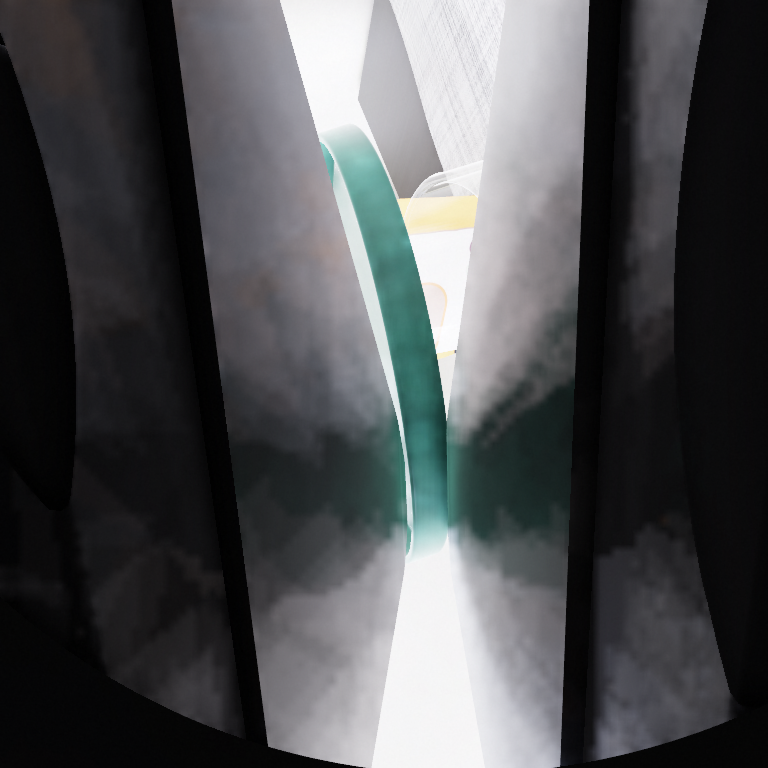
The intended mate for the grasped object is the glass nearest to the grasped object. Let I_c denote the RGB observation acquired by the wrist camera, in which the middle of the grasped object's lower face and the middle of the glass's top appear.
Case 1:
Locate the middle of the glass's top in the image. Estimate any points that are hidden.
[455, 333]

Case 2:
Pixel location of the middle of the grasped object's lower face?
[381, 348]

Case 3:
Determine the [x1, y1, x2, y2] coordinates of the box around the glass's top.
[396, 172, 546, 481]

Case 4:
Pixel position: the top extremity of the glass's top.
[419, 180]

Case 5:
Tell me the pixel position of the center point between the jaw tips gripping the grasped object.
[423, 489]

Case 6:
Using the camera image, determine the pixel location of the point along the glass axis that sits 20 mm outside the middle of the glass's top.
[373, 353]

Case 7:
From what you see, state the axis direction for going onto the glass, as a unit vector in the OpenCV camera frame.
[0.93, -0.24, 0.28]

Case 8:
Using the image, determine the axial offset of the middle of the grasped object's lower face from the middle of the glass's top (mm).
18.1 mm

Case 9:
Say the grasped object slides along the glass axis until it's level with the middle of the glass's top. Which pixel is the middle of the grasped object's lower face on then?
[455, 330]

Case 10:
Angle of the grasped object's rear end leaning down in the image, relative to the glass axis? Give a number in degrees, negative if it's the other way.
-2

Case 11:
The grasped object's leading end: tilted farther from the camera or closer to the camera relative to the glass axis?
Closer

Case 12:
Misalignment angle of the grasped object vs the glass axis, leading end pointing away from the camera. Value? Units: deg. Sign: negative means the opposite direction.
-7
